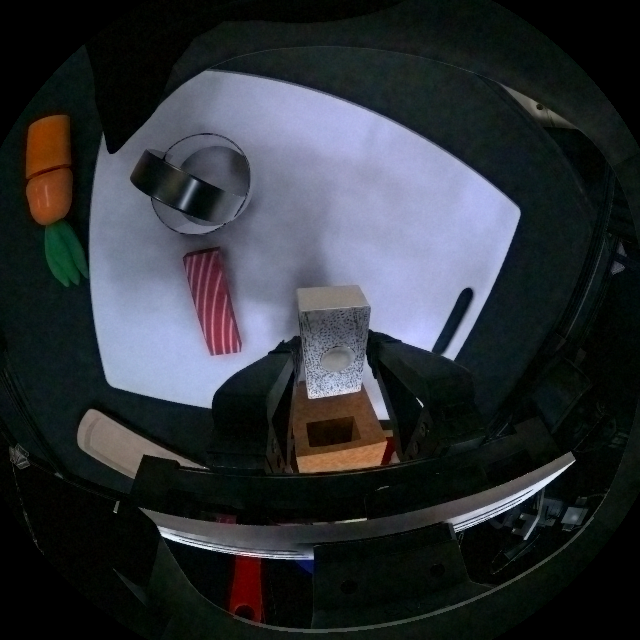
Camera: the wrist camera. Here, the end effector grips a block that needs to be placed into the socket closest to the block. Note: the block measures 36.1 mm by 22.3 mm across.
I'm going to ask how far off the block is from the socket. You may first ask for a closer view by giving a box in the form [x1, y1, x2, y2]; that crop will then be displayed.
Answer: [230, 270, 480, 520]
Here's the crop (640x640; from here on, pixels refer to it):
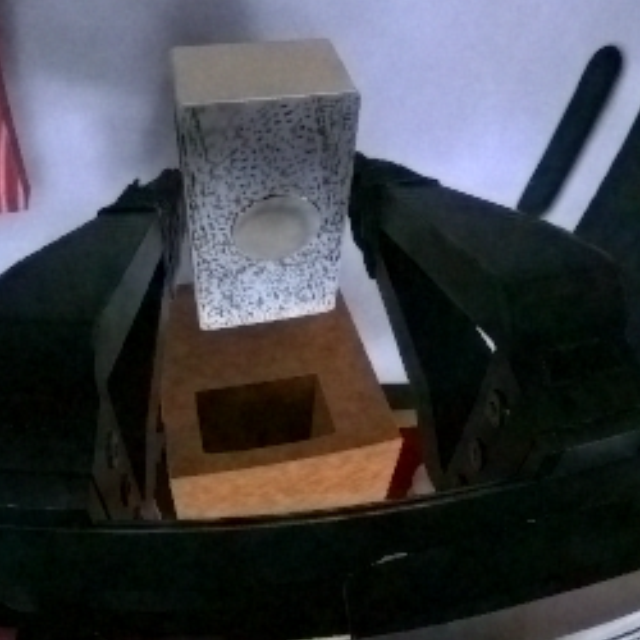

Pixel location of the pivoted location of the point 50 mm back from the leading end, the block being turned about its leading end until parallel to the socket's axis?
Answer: (259, 132)

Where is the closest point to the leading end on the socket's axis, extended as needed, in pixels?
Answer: (263, 344)

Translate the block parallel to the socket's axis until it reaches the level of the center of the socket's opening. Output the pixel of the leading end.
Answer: (261, 361)

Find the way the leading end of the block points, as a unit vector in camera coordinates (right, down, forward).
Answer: [0.03, 0.79, 0.62]

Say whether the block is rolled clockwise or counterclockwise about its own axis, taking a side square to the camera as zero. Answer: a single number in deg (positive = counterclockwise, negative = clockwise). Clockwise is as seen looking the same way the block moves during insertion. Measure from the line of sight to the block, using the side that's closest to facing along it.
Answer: 10

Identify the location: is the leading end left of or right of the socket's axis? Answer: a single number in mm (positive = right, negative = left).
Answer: -0.6

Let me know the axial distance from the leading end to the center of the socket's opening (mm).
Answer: 30.6 mm

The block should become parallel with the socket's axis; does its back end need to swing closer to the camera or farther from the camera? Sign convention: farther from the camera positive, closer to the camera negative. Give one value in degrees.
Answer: 9

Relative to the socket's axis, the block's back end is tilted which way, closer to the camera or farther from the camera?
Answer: Closer

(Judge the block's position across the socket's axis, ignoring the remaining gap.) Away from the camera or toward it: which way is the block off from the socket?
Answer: away

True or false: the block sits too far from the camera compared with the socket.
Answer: True

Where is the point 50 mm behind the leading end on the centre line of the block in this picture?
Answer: (260, 152)

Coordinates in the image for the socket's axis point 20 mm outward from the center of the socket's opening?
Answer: (263, 370)

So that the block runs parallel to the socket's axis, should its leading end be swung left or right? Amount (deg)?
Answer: 0°

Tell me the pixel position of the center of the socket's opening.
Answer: (263, 413)
